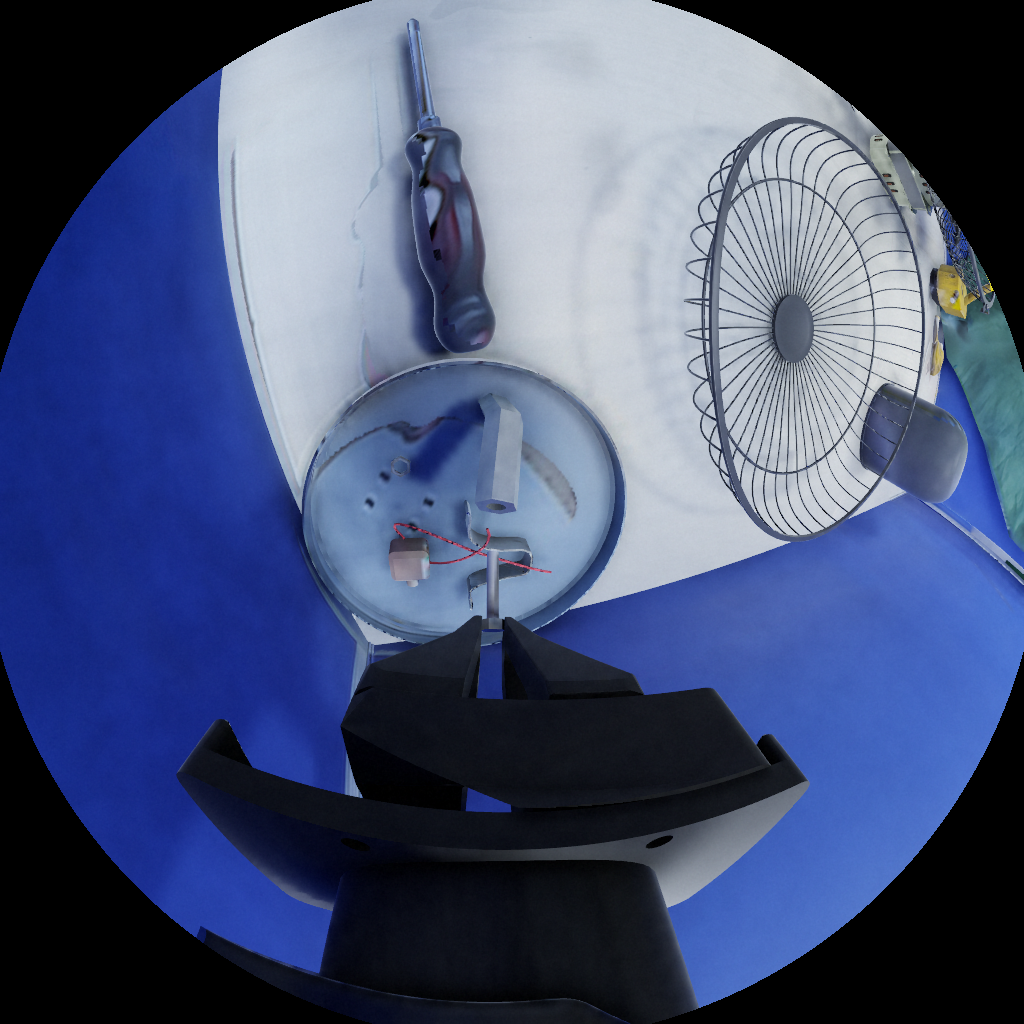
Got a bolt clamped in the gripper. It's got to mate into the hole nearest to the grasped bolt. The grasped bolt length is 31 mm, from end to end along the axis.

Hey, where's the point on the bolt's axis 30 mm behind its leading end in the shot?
[492, 627]

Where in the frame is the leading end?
[492, 552]

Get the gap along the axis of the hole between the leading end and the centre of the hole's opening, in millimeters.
19.3 mm

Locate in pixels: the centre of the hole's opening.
[496, 507]

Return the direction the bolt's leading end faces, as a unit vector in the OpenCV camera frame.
[-0.02, -0.90, 0.44]

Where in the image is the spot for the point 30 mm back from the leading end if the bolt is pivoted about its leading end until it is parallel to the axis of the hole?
[486, 628]

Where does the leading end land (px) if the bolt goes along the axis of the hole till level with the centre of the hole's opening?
[497, 507]

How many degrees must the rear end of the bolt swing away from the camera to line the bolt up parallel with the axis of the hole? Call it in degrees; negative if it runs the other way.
+7

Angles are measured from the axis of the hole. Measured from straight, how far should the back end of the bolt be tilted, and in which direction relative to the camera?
7°, away from the camera

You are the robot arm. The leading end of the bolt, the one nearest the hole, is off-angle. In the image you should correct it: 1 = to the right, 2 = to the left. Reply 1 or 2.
1

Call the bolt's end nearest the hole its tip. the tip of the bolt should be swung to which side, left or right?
right
